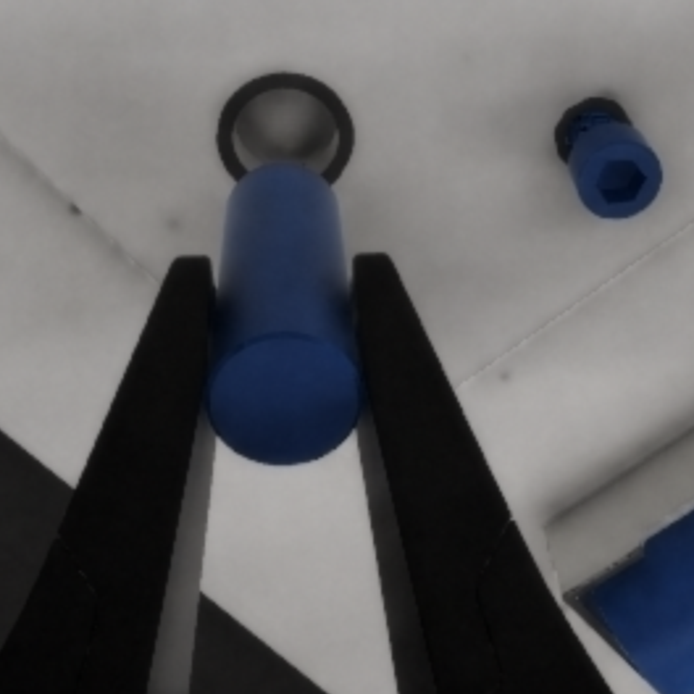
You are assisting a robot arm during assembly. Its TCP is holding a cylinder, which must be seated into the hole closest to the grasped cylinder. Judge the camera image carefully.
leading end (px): (282, 214)
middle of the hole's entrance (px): (285, 138)
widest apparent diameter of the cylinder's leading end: 115 px
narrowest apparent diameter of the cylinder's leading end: 105 px
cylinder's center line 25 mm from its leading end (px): (285, 292)
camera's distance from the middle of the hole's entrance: 18.8 cm
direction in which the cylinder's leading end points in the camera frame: [-0.09, -0.41, 0.91]
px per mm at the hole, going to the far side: 5.9
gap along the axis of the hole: 24.6 mm
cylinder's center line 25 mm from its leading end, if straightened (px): (280, 303)
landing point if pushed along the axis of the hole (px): (284, 147)
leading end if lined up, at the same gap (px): (283, 204)

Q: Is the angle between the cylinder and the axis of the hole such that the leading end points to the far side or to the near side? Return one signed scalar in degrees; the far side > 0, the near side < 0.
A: +3

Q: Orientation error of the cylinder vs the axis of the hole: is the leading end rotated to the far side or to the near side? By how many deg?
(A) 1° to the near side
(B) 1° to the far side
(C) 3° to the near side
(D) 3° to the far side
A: D

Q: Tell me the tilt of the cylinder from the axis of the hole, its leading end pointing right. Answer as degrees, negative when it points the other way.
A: -1

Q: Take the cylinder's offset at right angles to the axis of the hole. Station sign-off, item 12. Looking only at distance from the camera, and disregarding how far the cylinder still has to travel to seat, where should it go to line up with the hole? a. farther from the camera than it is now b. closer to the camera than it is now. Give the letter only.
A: b
